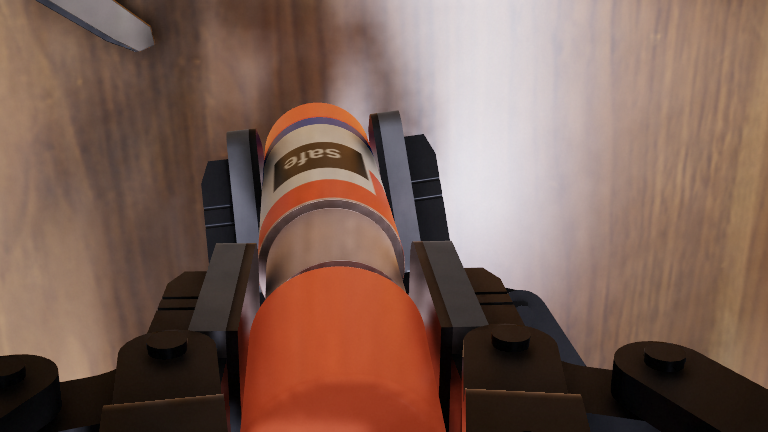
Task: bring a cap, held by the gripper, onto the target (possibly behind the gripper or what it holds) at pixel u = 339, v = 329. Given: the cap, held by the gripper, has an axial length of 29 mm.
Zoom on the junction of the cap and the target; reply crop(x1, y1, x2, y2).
crop(160, 132, 460, 432)
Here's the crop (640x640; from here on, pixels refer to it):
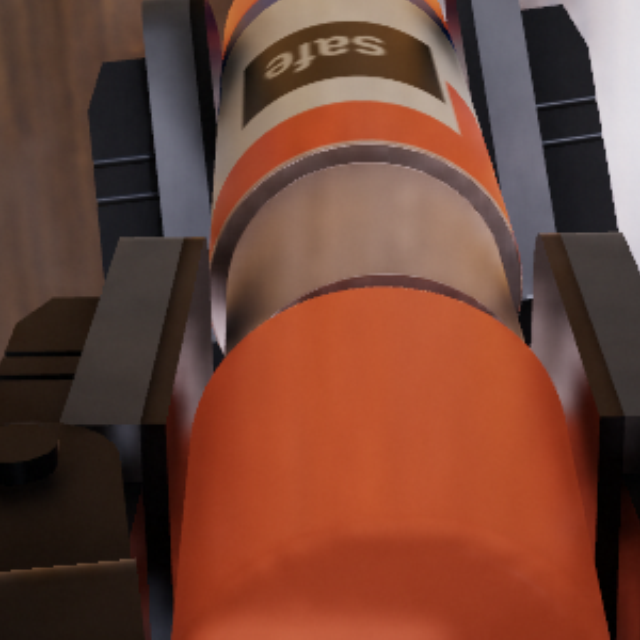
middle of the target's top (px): (382,420)

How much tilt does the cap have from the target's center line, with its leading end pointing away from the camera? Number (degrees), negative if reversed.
-4
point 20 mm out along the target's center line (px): (399,563)

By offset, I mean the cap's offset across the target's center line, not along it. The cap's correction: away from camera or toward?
Away from the camera.

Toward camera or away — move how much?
0.8 mm away from the camera.
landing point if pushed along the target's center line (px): (375,412)
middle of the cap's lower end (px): (379,453)

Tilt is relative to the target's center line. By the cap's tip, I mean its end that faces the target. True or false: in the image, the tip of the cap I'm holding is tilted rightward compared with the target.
True

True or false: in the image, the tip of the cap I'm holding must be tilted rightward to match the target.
False
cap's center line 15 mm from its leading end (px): (386,578)
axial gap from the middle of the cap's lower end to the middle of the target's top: 6.3 mm
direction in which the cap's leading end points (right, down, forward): [-0.07, -0.42, 0.91]
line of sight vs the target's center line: 28°
